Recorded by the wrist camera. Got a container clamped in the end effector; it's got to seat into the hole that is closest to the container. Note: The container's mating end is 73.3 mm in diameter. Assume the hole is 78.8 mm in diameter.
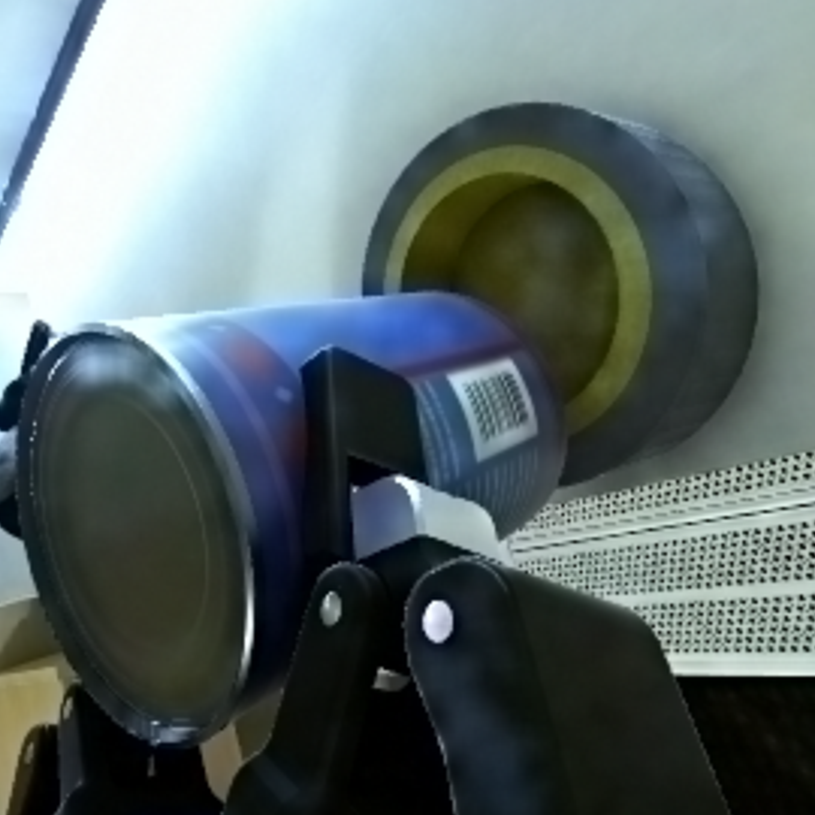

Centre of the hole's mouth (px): (492, 298)
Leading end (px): (439, 415)
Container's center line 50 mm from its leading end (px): (332, 452)
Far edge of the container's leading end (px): (342, 419)
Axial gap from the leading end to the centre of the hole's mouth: 28.3 mm
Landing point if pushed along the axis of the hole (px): (498, 405)
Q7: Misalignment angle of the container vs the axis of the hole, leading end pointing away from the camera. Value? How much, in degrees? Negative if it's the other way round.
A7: 9.3
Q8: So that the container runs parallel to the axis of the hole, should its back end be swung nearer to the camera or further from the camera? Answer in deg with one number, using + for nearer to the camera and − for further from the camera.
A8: -9.3
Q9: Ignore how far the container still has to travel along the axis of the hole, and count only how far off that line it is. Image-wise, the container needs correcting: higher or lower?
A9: Higher
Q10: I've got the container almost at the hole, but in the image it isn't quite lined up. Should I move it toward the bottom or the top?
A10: top
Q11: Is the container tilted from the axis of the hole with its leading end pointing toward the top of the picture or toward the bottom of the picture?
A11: Up
